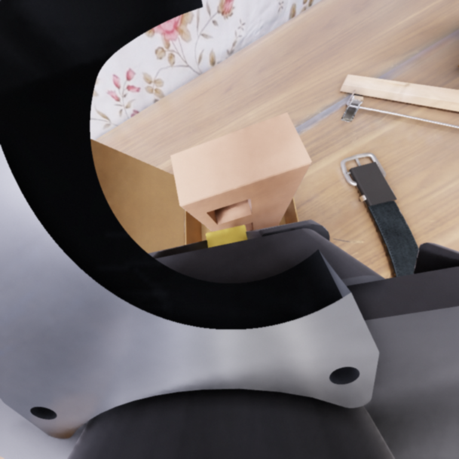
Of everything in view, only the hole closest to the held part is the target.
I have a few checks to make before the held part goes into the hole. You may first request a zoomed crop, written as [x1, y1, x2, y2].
[160, 170, 260, 270]
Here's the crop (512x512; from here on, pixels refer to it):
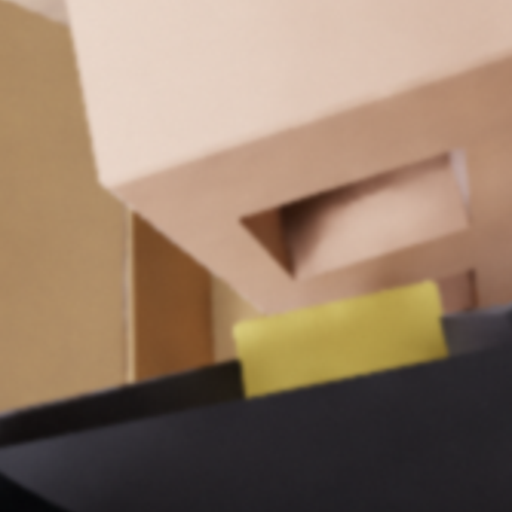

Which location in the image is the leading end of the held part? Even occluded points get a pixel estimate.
(345, 318)

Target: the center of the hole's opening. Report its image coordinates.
(367, 223)

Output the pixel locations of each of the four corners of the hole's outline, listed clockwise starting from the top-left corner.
(236, 219), (464, 146), (471, 227), (294, 281)

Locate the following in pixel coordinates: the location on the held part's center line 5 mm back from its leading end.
(351, 349)

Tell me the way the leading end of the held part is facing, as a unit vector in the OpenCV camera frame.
[-0.19, -0.96, 0.21]

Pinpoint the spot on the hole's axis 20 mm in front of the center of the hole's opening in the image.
(402, 342)

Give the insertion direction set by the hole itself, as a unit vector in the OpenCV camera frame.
[-0.25, -0.93, 0.27]

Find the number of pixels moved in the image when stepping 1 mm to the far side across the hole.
2.3

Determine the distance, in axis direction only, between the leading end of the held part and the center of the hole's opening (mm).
12.9 mm

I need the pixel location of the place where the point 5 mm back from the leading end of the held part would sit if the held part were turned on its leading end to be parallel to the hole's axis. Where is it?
(353, 348)

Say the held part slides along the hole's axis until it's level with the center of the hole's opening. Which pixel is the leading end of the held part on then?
(325, 245)

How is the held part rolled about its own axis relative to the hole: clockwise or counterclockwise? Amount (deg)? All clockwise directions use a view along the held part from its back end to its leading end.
clockwise, 3 degrees

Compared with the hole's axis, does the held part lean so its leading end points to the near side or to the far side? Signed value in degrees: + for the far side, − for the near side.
-4

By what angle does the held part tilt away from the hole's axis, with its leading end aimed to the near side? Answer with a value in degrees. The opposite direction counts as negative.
4

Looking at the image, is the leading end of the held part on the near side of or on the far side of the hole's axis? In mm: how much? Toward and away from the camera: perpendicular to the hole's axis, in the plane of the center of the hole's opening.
far side, 4.4 mm

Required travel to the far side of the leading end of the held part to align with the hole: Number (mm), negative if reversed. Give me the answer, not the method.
-4.4

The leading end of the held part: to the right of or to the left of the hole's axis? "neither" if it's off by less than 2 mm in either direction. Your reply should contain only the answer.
left

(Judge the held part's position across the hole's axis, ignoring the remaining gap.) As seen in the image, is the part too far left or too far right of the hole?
Too far left

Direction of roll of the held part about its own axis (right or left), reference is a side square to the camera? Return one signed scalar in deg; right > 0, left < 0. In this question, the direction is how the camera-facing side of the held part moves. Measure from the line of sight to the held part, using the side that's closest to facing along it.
-5

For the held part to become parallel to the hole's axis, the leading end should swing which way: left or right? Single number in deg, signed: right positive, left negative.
-4
